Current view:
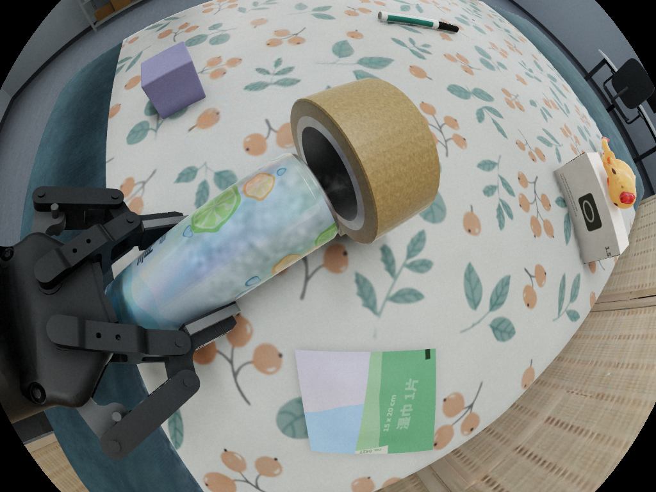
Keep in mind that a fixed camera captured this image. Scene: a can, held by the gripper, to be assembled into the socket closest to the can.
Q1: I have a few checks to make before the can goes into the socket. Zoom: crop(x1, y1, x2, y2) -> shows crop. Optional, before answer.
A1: crop(50, 50, 450, 450)
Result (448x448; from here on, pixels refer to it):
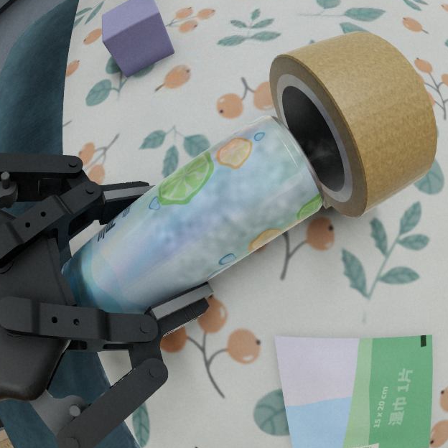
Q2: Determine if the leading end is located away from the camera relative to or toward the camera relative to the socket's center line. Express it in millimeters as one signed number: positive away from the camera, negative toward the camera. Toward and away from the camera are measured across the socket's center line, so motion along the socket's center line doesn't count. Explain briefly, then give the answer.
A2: Leading end at (298,158), socket at (310,140)
Gap along the axis ≈ 7.5 mm
Pushed straight in, it lands at (311,151)
Its miss has a component of 4.5 px away from the camera
Scale that way ≈ 0.6 px/mm
Offset = 4.5 / 0.6 = 7.5 mm
Answer: 7.5
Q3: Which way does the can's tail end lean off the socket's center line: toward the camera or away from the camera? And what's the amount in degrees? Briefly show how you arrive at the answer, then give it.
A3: If it were straight, the can would be seen about 76° from end-on
It's seen about 81° from end-on
Its tail end leans 81 - 76 = 5° away from the camera, so its leading end points toward the camera
Answer: away, 5°
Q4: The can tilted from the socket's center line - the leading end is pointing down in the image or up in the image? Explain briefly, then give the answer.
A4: Leading end at (298,158)
50 mm back along its center line: (214,210)
If it were straight, that would be at (210,206)
The difference has a component of 6.0 px down in the image
At about 2.01 px/mm, that's 6.0 / 2.01 = 3.0 mm
Its tail end leans asin(3.0 / 50) = 3° that way, so its leading end points up in the image
Answer: up
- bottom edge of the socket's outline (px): (336,191)
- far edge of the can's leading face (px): (292,160)
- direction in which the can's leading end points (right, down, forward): [0.84, -0.53, 0.08]
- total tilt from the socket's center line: 6°
